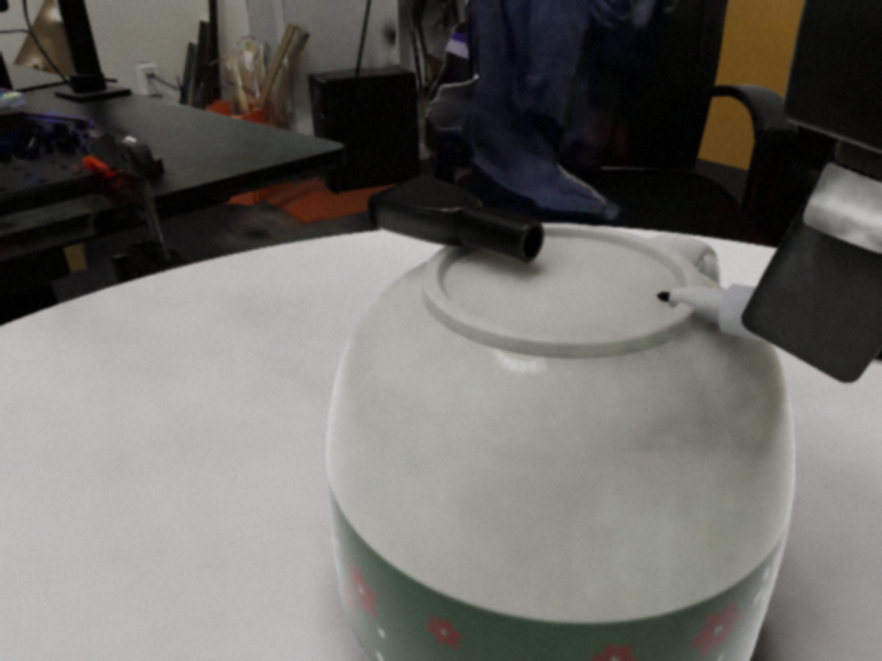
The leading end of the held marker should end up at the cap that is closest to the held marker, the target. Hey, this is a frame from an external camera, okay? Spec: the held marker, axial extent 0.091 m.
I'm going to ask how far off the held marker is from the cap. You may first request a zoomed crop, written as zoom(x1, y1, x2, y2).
zoom(450, 110, 750, 410)
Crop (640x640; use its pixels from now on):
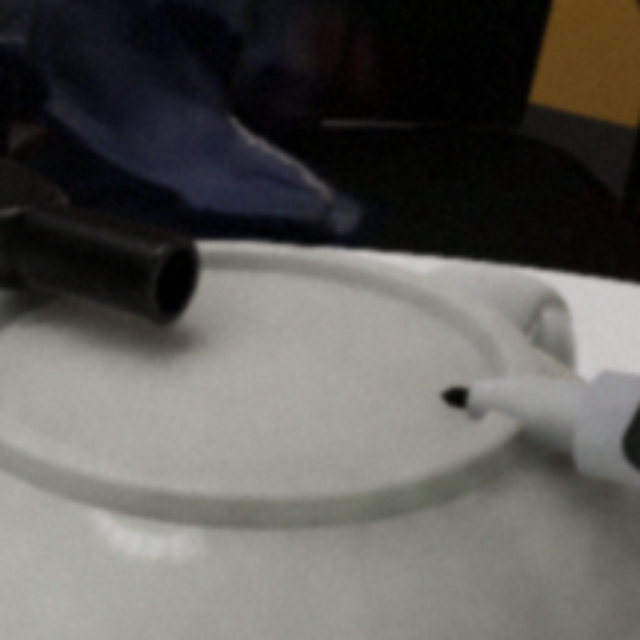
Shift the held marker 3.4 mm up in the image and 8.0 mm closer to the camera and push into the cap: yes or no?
No. Swing the held marker's tail end 6 degrees down in the image and 6 degrees farther from the camera, pivoting on its leading end. Then make that move, and push it straight in.
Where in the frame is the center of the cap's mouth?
(175, 281)
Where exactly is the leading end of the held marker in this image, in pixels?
(438, 393)
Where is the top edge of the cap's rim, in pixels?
(185, 248)
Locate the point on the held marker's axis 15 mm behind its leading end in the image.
(586, 420)
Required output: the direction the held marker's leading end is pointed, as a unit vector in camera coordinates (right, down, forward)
[-0.71, -0.20, 0.67]
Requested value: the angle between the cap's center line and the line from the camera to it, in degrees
59 degrees
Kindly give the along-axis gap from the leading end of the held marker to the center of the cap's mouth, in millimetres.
28.9 mm
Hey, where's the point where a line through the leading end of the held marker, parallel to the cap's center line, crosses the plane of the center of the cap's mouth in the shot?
(200, 321)
